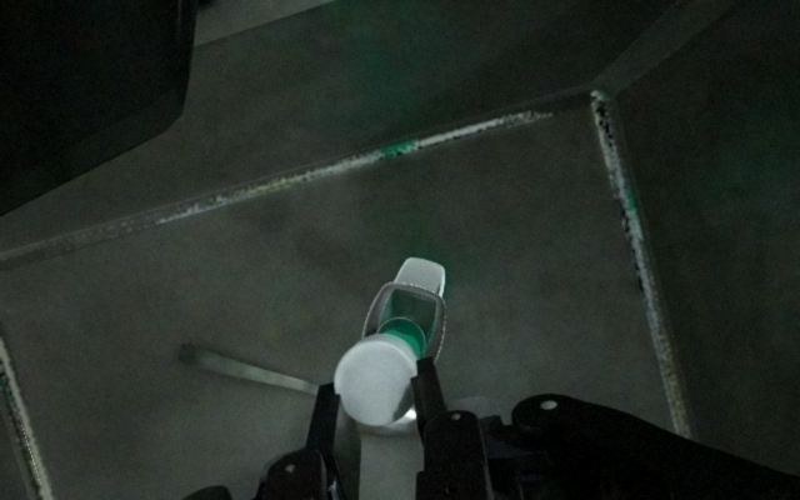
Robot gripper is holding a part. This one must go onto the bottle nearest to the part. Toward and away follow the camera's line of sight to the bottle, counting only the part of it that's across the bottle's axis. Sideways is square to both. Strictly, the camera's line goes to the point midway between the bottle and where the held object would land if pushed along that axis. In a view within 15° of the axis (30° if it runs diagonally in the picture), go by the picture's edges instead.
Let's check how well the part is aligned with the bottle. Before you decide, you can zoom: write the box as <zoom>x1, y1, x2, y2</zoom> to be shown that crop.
<zoom>280, 250, 490, 460</zoom>
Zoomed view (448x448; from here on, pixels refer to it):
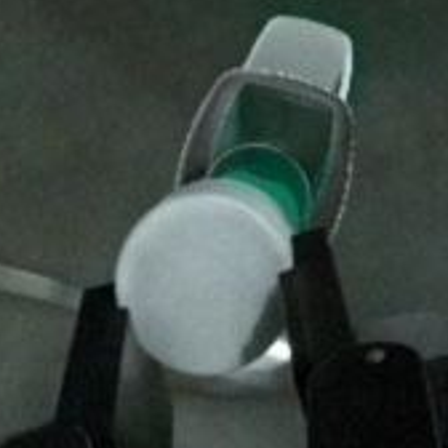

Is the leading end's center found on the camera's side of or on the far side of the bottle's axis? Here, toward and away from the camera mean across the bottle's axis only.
camera's side

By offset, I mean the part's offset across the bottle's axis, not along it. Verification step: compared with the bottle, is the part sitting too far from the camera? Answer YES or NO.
NO

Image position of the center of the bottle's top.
(248, 219)

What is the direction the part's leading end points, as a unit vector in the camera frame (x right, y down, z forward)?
[0.08, 0.04, 1.00]

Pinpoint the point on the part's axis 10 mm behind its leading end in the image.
(210, 273)

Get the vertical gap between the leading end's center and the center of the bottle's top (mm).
48.3

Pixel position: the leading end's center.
(218, 261)

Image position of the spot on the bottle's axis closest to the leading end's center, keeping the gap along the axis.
(214, 311)

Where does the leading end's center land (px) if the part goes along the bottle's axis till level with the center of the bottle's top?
(252, 180)

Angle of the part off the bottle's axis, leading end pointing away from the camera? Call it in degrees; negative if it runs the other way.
7.4

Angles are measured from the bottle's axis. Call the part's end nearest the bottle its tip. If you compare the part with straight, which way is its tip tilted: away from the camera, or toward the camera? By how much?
Away from the camera, 7.4 degrees

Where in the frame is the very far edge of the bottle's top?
(228, 270)
